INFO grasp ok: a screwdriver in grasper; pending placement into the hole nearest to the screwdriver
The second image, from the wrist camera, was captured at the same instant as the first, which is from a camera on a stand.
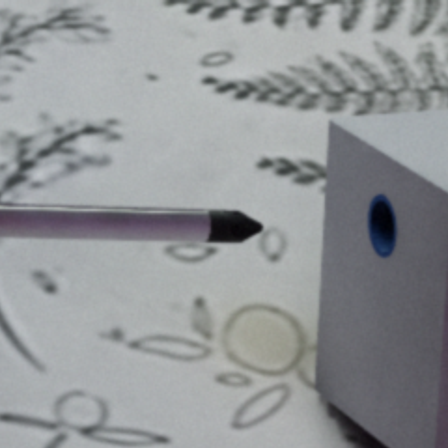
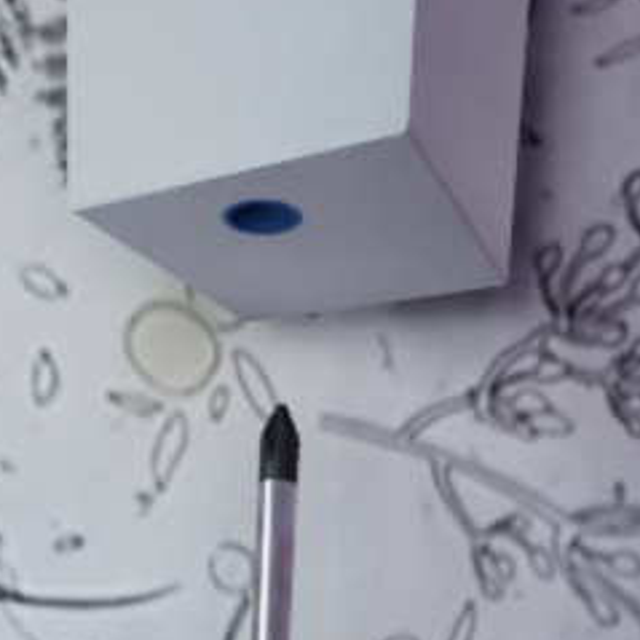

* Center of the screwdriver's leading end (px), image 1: (261, 227)
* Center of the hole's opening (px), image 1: (382, 226)
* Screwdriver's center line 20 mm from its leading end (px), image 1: (109, 223)
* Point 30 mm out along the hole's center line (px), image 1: (157, 245)
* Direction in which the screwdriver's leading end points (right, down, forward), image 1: [0.85, -0.01, 0.53]
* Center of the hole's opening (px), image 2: (262, 218)
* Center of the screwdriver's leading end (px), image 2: (281, 405)
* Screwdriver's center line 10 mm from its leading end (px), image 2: (276, 508)
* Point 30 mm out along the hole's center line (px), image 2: (252, 530)
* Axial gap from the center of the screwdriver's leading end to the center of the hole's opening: 18.5 mm
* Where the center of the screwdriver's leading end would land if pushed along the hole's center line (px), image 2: (288, 198)
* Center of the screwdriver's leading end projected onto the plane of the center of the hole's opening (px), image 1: (398, 215)

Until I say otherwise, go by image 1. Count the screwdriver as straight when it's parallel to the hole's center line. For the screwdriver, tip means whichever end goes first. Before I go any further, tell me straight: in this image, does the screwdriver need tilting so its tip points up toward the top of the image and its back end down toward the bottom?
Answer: Yes

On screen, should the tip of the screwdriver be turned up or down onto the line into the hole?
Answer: up

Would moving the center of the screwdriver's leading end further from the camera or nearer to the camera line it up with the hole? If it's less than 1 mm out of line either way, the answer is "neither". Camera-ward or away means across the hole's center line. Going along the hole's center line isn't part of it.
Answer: Further

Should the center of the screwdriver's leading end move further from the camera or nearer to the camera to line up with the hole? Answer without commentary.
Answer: Further

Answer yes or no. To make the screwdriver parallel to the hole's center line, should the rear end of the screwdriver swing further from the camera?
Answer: Yes

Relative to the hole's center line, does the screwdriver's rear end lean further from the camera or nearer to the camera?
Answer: Nearer

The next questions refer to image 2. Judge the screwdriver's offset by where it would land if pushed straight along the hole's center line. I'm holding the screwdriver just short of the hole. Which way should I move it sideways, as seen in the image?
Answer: Left.

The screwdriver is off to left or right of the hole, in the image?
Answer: Right

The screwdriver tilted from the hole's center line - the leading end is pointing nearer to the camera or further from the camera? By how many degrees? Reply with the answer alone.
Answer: 7 degrees further

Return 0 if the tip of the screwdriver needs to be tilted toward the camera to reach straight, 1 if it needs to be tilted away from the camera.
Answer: 0
